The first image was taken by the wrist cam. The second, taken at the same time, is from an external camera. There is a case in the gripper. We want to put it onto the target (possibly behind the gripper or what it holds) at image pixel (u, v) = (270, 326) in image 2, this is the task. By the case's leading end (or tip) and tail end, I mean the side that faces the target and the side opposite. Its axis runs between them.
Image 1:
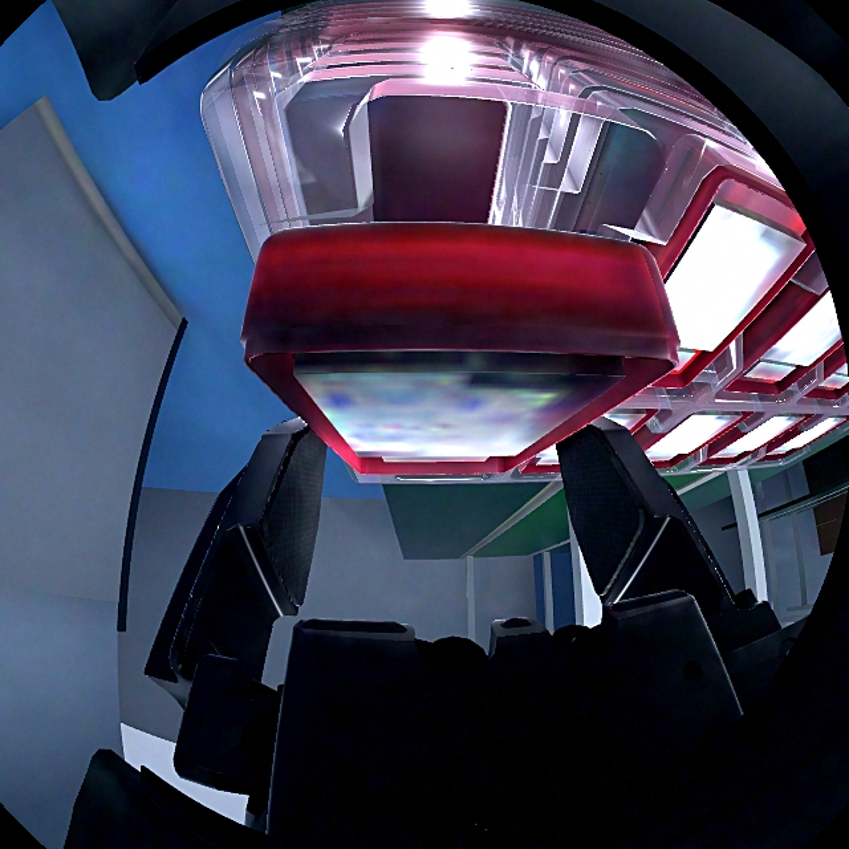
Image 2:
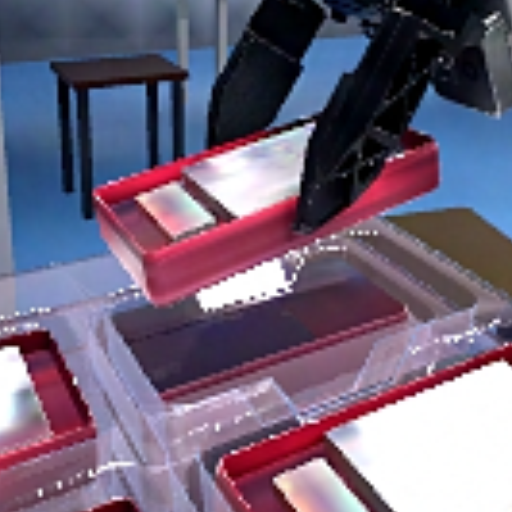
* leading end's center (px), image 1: (442, 373)
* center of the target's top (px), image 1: (430, 250)
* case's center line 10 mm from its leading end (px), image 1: (443, 409)
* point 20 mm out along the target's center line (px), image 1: (432, 292)
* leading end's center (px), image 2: (275, 212)
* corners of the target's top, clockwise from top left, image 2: (111, 344), (363, 272), (414, 311), (145, 400)
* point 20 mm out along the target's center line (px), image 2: (271, 280)
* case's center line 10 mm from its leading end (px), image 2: (271, 188)
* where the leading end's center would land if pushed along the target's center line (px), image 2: (272, 329)
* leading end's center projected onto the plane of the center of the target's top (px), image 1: (437, 250)
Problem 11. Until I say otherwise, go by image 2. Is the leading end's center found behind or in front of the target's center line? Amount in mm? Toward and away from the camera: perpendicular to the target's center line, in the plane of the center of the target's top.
1.9 mm in front
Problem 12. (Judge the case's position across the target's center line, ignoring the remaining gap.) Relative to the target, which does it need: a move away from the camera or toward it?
away
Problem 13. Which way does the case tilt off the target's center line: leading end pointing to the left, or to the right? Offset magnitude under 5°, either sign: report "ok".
right
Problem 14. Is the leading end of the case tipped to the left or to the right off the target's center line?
right
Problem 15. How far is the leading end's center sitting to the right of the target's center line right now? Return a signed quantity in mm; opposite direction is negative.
0.8
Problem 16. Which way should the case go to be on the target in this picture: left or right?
left
